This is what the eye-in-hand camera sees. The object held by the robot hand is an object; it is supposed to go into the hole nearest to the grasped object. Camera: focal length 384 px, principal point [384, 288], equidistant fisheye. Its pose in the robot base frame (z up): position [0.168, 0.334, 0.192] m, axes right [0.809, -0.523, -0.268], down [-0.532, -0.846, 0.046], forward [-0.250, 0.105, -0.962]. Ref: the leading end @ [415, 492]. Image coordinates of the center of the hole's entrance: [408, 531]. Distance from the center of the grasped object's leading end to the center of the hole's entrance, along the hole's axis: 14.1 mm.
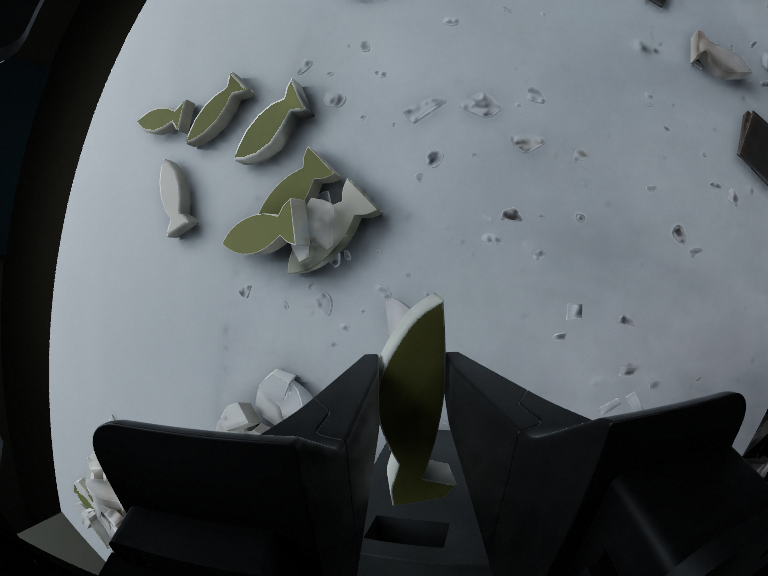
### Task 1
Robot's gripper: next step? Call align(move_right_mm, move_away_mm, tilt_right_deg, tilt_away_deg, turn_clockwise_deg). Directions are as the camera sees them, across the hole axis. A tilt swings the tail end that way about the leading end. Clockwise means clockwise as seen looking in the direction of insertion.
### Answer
align(-1.9, -3.0, 1, 2, 22)

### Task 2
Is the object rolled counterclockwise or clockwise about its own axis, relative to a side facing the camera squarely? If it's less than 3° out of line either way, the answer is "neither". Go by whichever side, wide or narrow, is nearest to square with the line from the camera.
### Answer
Counterclockwise

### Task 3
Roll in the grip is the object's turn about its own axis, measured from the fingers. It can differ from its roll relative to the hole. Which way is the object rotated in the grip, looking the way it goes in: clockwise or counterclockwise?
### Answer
counterclockwise

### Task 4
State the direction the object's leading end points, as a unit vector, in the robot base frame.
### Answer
[-0.54, -0.84, -0.04]

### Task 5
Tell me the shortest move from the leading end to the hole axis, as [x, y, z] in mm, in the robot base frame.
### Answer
[-1.1, 0.7, 3.3]

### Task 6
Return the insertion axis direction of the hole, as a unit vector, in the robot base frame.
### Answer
[-0.55, -0.84, 0.00]
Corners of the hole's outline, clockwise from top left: [374, 514], [449, 522], [445, 548], [363, 538]
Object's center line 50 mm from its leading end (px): [418, 341]
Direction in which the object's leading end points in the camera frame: [0.01, 1.00, 0.08]
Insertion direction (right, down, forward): [0.00, 1.00, 0.05]
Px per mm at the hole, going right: 3.1
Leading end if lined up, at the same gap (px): [409, 497]
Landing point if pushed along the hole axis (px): [414, 526]
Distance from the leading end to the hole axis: 3.5 mm
